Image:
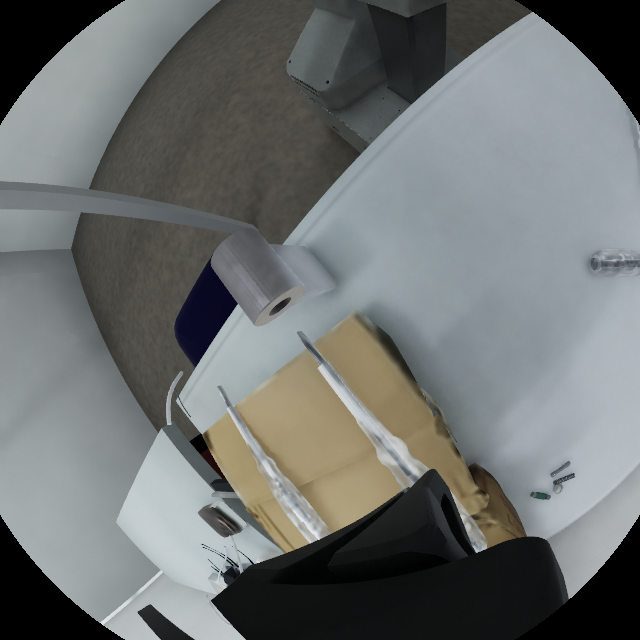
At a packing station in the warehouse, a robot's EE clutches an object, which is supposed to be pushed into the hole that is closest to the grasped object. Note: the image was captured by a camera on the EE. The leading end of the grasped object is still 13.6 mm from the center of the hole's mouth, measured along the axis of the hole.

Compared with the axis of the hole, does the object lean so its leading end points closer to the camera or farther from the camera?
Farther
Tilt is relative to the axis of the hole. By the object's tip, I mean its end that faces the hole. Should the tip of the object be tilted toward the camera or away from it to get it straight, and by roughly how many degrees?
Toward the camera, 7°
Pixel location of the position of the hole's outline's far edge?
(282, 309)
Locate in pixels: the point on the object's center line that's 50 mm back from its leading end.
(372, 427)
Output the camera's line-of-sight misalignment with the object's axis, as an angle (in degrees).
76°
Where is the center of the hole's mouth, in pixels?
(280, 306)
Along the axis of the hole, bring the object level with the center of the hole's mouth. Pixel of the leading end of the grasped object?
(279, 307)
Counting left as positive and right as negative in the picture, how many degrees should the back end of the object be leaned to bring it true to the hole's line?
-2°
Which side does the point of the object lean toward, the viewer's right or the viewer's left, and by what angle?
The viewer's right, 2°
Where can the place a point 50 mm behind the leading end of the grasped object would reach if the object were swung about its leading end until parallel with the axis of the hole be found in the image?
(374, 421)
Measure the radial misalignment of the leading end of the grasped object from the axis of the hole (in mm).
1 mm
